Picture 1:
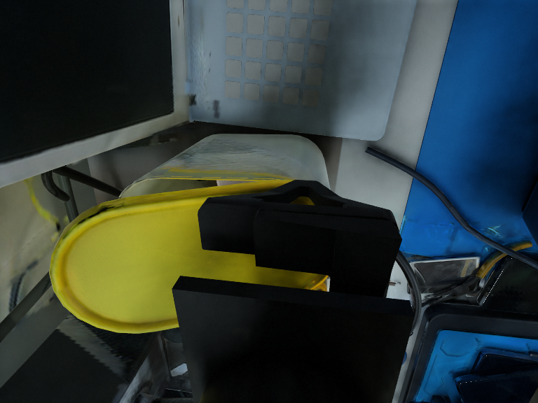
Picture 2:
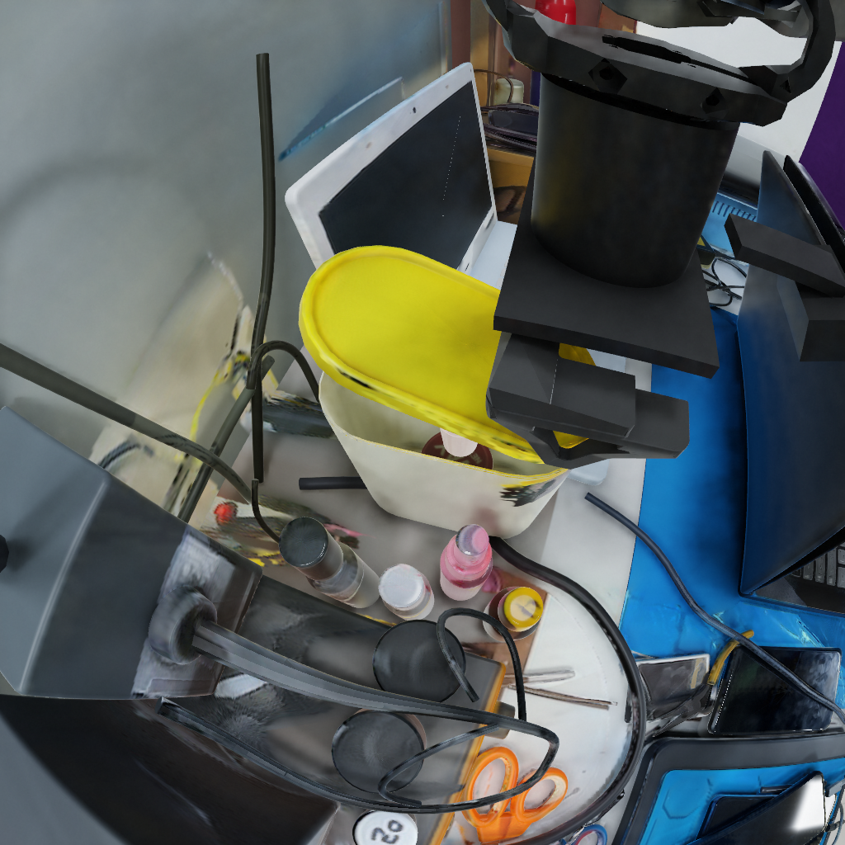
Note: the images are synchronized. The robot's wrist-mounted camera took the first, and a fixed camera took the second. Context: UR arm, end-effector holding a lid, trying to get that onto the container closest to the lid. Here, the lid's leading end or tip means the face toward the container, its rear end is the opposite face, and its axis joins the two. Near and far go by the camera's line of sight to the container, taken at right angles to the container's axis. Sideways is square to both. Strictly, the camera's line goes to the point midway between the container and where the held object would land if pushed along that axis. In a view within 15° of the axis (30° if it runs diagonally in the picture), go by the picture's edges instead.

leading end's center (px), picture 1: (209, 254)
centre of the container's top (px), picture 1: (222, 232)
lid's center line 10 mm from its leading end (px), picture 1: (211, 264)
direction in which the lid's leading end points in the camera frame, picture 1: [-0.24, -0.43, 0.87]
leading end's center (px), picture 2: (460, 352)
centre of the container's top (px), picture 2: (454, 394)
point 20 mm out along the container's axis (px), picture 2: (455, 373)
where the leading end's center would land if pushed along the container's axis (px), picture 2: (459, 389)
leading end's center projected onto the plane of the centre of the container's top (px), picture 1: (223, 227)
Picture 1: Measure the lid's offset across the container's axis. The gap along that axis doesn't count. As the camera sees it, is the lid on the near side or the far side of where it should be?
the near side
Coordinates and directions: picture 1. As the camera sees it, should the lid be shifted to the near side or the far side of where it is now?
the far side
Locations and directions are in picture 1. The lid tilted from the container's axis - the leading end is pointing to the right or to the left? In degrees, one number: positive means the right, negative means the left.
-19.7
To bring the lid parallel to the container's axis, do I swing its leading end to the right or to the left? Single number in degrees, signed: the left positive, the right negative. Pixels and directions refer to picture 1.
-19.7
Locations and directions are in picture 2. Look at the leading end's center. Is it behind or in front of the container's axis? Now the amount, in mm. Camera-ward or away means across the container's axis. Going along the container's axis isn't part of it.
3.8 mm behind
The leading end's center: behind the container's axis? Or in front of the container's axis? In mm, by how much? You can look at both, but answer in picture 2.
3.8 mm behind
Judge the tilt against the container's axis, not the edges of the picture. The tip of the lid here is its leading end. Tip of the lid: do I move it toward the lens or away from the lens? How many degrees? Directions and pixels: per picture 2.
Toward the lens, 6.2°
